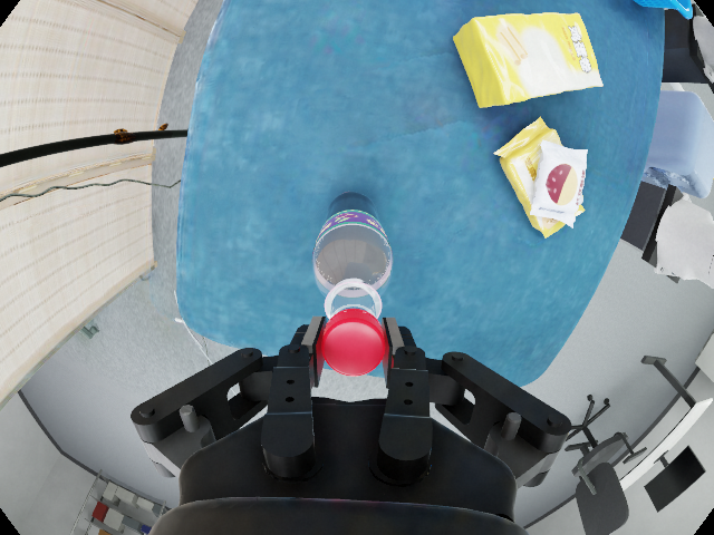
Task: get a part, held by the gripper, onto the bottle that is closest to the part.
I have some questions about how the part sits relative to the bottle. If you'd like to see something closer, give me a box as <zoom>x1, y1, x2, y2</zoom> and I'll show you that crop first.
<zoom>280, 280, 400, 400</zoom>
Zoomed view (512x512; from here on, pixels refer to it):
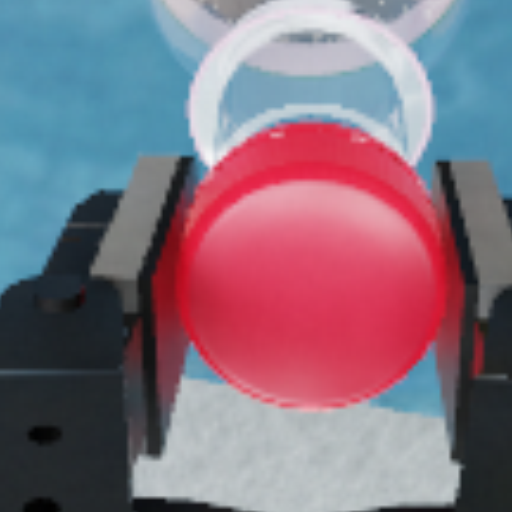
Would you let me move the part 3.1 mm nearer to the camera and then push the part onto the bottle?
Not yet. Tilt the part's rear end 18° further from the camera, pivoting on its leading end. Then make that move, and push it straight on.
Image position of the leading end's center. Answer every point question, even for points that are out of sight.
(312, 243)
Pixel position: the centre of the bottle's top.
(311, 187)
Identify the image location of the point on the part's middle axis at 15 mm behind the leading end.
(311, 290)
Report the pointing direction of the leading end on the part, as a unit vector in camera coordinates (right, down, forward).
[-0.01, -0.12, 0.99]
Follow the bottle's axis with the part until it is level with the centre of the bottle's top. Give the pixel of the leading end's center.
(311, 207)
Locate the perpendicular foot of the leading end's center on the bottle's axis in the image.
(312, 222)
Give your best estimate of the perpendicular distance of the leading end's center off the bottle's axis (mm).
3.1 mm
